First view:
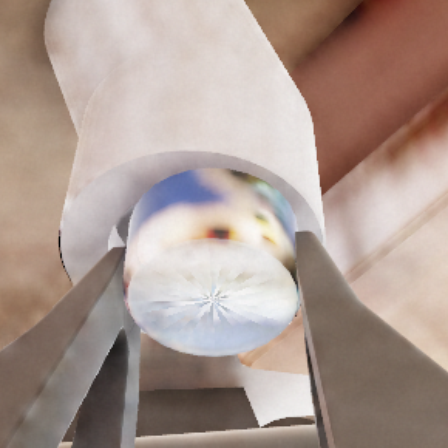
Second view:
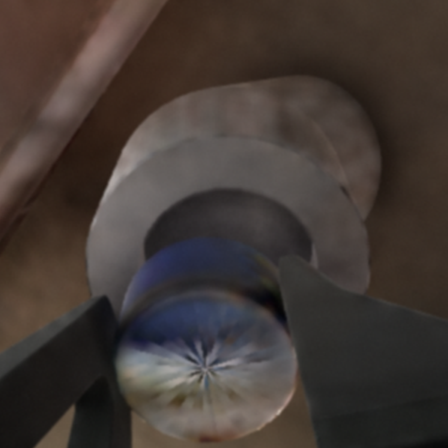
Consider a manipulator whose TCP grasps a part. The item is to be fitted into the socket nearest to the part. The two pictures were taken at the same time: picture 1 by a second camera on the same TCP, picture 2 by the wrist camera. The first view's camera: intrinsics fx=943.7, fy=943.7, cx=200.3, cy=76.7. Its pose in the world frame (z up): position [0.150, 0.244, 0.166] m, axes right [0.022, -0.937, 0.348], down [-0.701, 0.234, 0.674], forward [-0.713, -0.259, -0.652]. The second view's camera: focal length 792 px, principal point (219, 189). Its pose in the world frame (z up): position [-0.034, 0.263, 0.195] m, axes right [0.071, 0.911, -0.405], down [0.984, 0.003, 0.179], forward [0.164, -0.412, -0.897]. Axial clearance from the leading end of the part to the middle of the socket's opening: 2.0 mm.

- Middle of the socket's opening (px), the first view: (191, 253)
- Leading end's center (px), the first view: (213, 232)
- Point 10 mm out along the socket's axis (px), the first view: (189, 294)
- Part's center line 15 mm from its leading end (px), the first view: (212, 296)
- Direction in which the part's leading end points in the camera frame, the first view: [0.02, -0.56, 0.83]
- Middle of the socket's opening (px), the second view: (227, 271)
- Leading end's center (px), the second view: (209, 316)
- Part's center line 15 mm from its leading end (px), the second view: (206, 364)
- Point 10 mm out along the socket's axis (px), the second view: (227, 299)
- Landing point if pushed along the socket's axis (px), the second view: (209, 310)
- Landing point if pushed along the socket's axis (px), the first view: (213, 224)
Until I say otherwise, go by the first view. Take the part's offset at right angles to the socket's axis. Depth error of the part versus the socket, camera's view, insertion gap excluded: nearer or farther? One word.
nearer
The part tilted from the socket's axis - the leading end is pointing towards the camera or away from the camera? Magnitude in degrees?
0 degrees
